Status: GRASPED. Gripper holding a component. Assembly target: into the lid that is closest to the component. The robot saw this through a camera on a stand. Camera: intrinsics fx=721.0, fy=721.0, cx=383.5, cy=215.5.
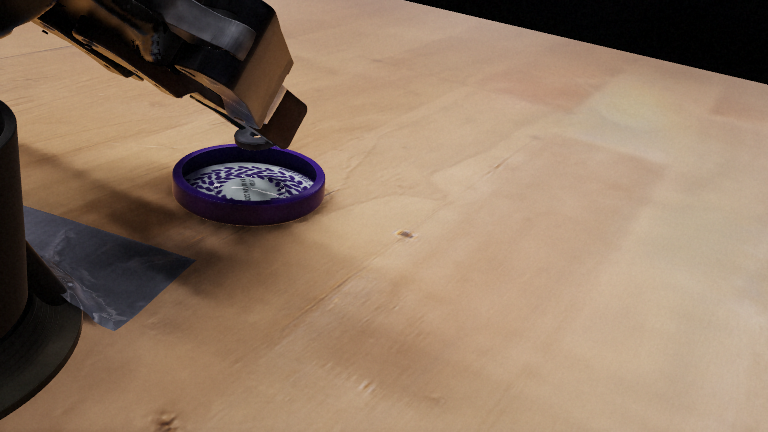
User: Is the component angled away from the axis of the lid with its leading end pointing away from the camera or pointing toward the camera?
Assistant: Away
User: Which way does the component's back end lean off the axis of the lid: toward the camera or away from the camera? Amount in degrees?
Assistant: 5 degrees toward
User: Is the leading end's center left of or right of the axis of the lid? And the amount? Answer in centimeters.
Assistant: 0.30 cm right
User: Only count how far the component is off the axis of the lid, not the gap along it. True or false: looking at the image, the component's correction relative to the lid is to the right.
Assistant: False
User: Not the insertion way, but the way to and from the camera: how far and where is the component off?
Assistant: 3.5 mm too far from the camera
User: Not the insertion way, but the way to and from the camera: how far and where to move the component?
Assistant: 3.5 mm closer to the camera
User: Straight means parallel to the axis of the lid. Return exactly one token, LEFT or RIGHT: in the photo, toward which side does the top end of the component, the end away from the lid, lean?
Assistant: LEFT
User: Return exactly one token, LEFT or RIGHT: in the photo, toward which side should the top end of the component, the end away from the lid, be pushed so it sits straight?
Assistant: RIGHT
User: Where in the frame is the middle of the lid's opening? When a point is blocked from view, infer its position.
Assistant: (250,171)
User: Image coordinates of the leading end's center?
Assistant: (258,139)
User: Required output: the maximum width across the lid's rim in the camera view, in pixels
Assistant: 135
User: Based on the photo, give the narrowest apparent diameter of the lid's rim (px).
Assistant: 55
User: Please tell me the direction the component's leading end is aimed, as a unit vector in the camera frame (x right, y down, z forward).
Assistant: [0.01, 0.83, 0.55]
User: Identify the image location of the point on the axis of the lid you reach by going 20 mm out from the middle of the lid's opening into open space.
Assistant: (251,129)
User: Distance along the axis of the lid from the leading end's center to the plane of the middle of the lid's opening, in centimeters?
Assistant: 1.40 cm
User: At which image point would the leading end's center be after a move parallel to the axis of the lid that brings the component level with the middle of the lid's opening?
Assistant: (257,168)
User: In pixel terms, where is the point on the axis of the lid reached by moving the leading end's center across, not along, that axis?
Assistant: (251,142)
